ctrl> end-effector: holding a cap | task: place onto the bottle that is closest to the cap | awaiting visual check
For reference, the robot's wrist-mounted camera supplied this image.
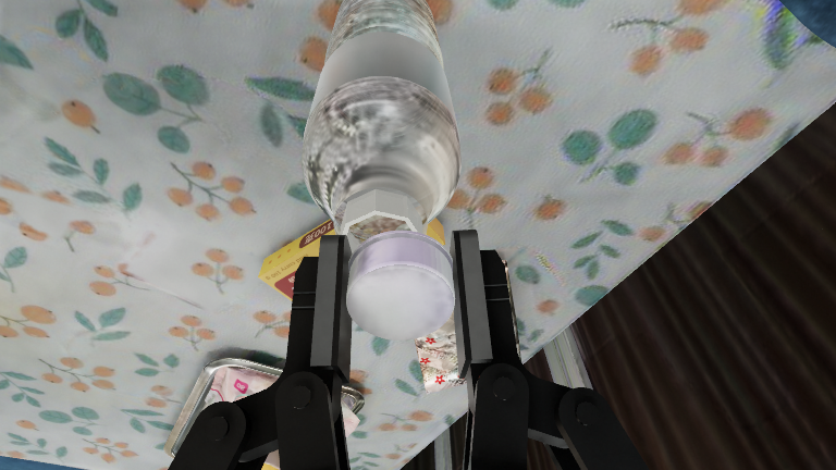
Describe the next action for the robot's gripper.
Swing the cap's tail end 3 degrees to the far side, pivoting on its leading end. Move the cap 6.0 mm left and 3.4 mm to the near side. Then slide it straight on.
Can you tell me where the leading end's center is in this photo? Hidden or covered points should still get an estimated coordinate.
(401, 272)
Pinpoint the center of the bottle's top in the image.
(380, 244)
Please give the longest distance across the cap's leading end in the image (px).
107 px
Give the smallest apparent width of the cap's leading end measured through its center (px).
80 px
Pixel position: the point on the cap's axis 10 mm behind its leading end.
(401, 296)
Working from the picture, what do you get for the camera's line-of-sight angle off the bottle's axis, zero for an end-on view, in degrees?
42 degrees
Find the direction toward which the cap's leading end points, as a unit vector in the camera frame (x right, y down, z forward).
[-0.03, -0.60, 0.80]
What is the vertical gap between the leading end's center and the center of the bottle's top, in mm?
8.6 mm
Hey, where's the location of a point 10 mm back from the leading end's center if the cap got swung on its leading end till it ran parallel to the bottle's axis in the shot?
(401, 297)
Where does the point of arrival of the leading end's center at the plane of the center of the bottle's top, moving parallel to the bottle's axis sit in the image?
(400, 252)
